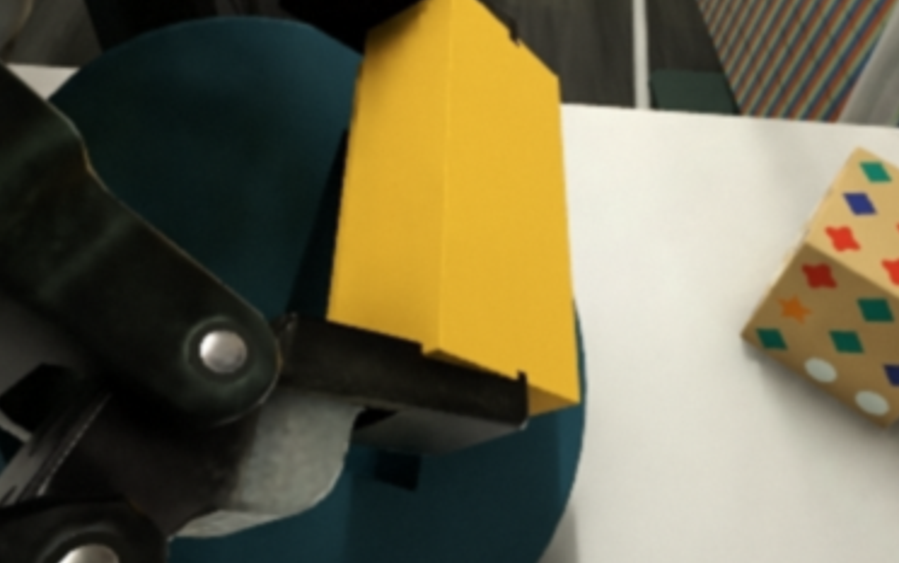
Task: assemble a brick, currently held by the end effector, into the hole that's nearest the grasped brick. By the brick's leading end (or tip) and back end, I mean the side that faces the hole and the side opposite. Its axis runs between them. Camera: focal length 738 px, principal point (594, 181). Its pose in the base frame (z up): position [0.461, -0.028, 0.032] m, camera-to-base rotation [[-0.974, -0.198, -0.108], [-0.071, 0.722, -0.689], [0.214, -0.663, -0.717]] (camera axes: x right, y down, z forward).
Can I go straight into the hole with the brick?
Not yet. Tilt the brick's back end 7° toward the top of the picture and 7° toward the viewer, pivoting on its leading end. Twist it 9° clockwise, as seen from its back end. Shift the brick 8.7 mm toward the bottom of the picture and 5.7 mm away from the viewer. Then slide it straight in.

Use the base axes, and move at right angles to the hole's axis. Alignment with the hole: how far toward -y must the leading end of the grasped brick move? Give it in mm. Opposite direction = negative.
-0.1

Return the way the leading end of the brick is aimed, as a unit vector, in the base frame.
[0.73, 0.03, -0.69]

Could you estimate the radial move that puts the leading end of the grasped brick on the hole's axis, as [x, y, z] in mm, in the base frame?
[-8.3, 0.1, -6.2]

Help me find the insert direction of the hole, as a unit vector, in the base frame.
[0.60, 0.00, -0.80]
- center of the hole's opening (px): (376, 295)
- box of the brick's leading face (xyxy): [317, 54, 454, 414]
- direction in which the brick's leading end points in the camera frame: [-0.86, 0.33, 0.40]
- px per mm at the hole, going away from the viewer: 4.1
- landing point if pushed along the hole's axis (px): (331, 268)
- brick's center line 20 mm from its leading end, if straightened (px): (479, 178)
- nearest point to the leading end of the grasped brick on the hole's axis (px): (446, 257)
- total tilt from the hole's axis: 10°
